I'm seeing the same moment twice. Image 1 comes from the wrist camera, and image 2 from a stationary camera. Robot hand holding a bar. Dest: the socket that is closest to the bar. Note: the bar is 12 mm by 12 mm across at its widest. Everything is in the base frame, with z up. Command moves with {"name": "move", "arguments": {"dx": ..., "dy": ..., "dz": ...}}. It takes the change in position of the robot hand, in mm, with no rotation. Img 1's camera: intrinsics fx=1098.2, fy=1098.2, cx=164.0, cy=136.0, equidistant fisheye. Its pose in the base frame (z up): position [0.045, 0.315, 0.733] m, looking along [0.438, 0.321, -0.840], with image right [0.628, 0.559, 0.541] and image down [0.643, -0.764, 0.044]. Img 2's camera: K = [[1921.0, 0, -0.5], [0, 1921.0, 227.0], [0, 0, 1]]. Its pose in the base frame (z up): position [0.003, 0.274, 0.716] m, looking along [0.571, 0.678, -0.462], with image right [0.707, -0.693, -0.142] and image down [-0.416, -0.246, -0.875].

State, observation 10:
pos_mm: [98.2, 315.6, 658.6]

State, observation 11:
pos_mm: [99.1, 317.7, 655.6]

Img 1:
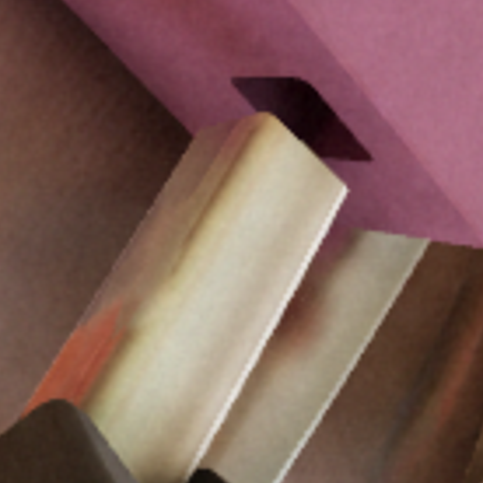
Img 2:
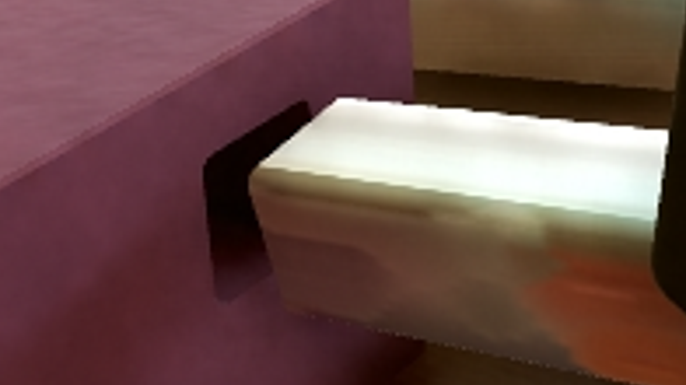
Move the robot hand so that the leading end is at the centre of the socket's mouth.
{"name": "move", "arguments": {"dx": 1.5, "dy": 6.4, "dz": -2.2}}
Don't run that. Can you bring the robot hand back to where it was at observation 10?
{"name": "move", "arguments": {"dx": -0.9, "dy": -2.1, "dz": 3.0}}
